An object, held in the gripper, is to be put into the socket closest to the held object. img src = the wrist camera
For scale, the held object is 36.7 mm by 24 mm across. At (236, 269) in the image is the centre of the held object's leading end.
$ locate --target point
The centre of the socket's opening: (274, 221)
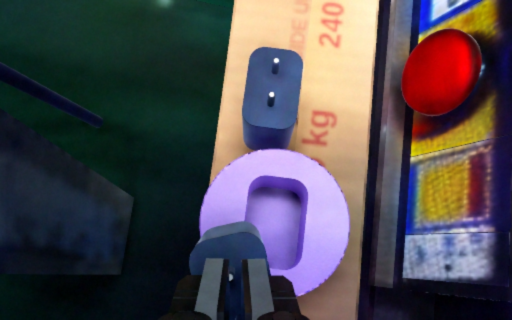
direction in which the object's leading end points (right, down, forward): [-0.03, 0.04, 1.00]
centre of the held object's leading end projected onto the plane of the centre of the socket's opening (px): (236, 269)
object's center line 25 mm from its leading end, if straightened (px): (234, 268)
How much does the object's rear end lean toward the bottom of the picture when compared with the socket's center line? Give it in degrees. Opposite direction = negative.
10
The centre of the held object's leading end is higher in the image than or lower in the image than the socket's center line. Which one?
lower
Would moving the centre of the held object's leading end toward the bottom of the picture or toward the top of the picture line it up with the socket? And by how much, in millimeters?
19.4 mm up
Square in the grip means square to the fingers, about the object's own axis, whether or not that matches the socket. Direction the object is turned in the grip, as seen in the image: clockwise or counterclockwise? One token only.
counterclockwise
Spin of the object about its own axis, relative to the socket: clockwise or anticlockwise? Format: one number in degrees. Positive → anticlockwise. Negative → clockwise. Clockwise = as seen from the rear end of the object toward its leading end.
20
